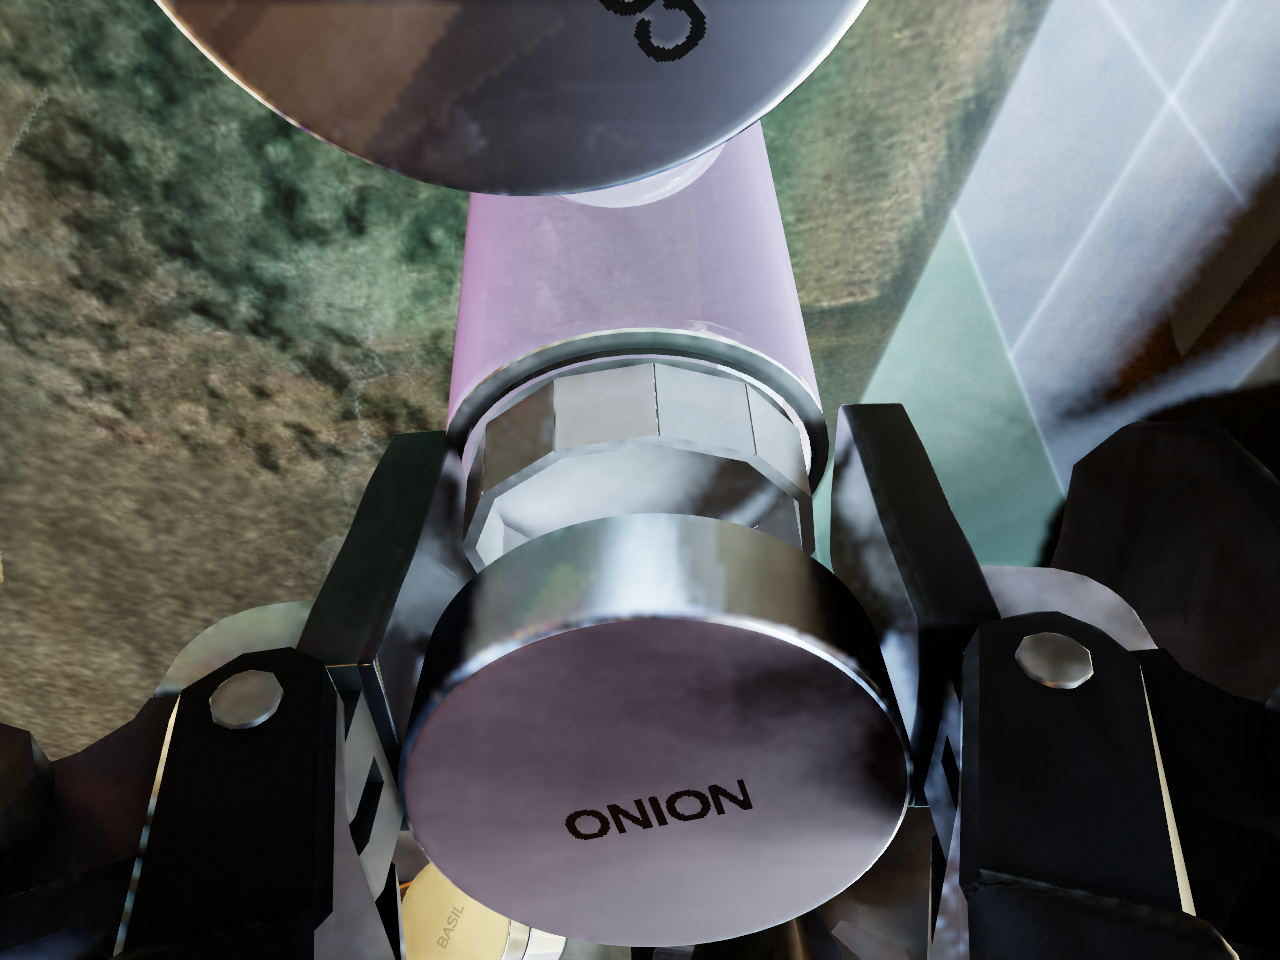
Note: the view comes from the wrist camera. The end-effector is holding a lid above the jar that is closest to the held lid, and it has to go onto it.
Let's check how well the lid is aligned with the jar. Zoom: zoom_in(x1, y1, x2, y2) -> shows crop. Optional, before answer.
zoom_in(360, 300, 1000, 940)
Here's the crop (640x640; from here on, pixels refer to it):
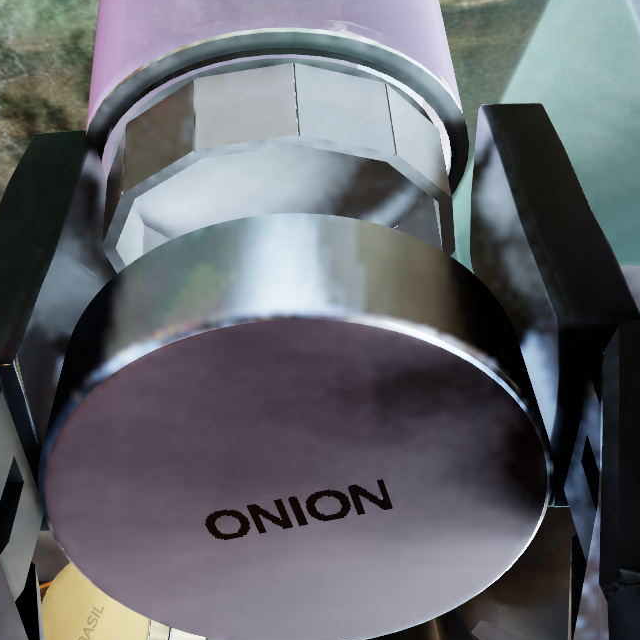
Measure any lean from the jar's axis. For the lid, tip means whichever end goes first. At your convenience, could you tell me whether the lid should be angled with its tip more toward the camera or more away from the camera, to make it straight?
Toward
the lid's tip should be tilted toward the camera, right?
yes
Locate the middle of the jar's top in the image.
(280, 249)
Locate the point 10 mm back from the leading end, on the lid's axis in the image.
(295, 482)
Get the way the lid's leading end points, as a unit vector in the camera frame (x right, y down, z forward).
[-0.01, -0.55, 0.83]
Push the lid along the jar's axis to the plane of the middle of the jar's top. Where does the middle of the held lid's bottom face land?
(284, 247)
